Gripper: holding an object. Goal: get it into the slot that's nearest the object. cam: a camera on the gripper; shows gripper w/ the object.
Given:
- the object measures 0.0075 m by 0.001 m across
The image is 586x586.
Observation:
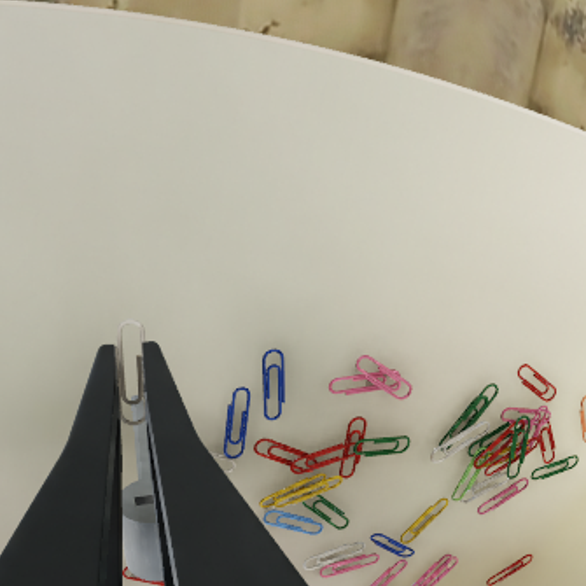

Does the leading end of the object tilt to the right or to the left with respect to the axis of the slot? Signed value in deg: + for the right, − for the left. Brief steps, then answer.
Leading end at (134, 425)
20 mm back along its center line: (129, 349)
If it were straight, that would be at (124, 350)
The difference has a component of 4.8 px to the right
At about 4.48 px/mm, that's 4.8 / 4.48 = 1.1 mm
Its tail end leans asin(1.1 / 20) = 3° that way, so its leading end points to the left
=> -3
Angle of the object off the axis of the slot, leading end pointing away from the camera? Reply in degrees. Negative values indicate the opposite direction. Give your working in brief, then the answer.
If it were straight, the object would be seen about 57° from end-on
It's seen about 58° from end-on
Its tail end leans 58 - 57 = 1° further from the camera, so its leading end points nearer to the camera
=> -1
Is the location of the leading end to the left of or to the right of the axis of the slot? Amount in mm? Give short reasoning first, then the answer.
Leading end at (134, 425), slot at (152, 499)
Gap along the axis ≈ 23.2 mm
Pushed straight in, it lands at (144, 500)
Its miss has a component of 8.2 px to the left
Scale that way ≈ 3.88 px/mm
Offset = 8.2 / 3.88 = 2.1 mm
=> 2.1 mm left
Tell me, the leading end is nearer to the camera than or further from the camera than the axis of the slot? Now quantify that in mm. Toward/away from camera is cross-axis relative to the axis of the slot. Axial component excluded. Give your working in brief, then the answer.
Leading end at (134, 425), slot at (152, 499)
Gap along the axis ≈ 23.2 mm
Pushed straight in, it lands at (144, 500)
Its miss has a component of 0.2 px nearer to the camera
Scale that way ≈ 2.44 px/mm
Offset = 0.2 / 2.44 = 0.1 mm
=> 0.1 mm nearer
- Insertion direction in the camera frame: [0.10, 0.87, 0.48]
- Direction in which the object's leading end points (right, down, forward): [0.04, 0.88, 0.47]
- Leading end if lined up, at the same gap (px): (143, 423)
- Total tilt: 3 degrees
